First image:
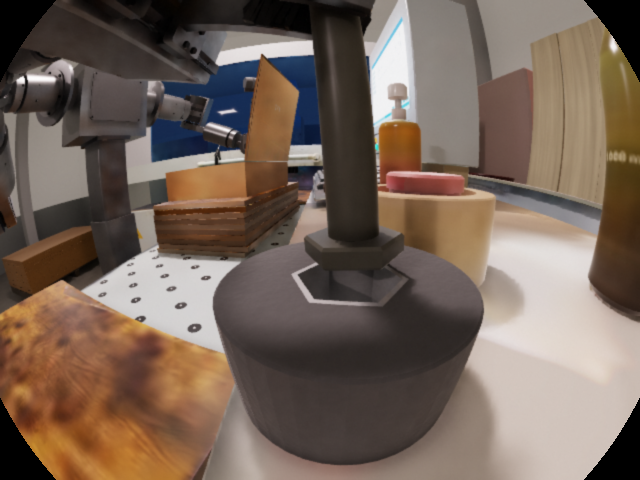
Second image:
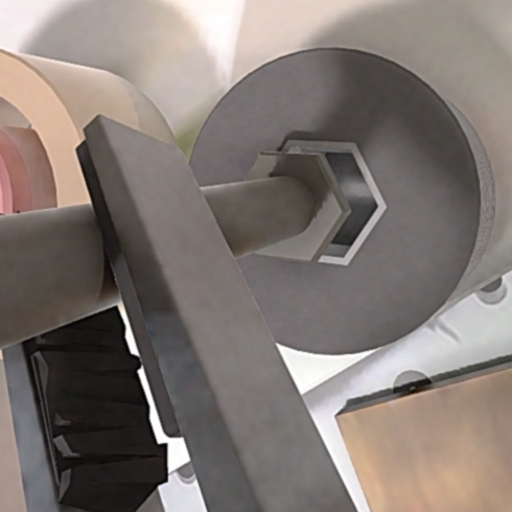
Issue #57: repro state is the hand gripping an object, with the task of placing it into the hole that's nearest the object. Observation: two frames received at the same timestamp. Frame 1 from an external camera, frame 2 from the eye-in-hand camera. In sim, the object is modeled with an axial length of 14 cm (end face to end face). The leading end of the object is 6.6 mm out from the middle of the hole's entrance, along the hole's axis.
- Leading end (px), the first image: (354, 253)
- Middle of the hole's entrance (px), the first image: (349, 277)
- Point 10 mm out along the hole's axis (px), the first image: (350, 248)
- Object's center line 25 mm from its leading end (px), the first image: (351, 179)
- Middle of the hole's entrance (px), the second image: (317, 201)
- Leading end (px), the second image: (293, 205)
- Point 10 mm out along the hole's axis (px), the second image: (305, 202)
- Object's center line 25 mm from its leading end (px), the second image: (260, 212)
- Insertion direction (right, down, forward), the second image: [0.45, 0.00, 0.89]
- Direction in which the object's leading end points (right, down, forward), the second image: [0.43, -0.05, 0.90]
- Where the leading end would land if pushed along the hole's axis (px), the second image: (301, 204)
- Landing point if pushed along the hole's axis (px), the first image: (353, 271)

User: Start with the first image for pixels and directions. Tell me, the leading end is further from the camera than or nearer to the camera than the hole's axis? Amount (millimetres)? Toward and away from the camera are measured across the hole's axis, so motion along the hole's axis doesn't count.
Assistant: 5 mm further

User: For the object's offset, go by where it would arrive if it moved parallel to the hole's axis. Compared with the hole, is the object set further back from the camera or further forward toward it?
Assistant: Further back

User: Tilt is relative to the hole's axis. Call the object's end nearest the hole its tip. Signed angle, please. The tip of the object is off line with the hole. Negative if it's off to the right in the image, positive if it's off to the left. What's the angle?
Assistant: -3.2°

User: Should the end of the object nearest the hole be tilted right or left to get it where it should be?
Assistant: left

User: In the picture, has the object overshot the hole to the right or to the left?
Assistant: It has overshot to the right.
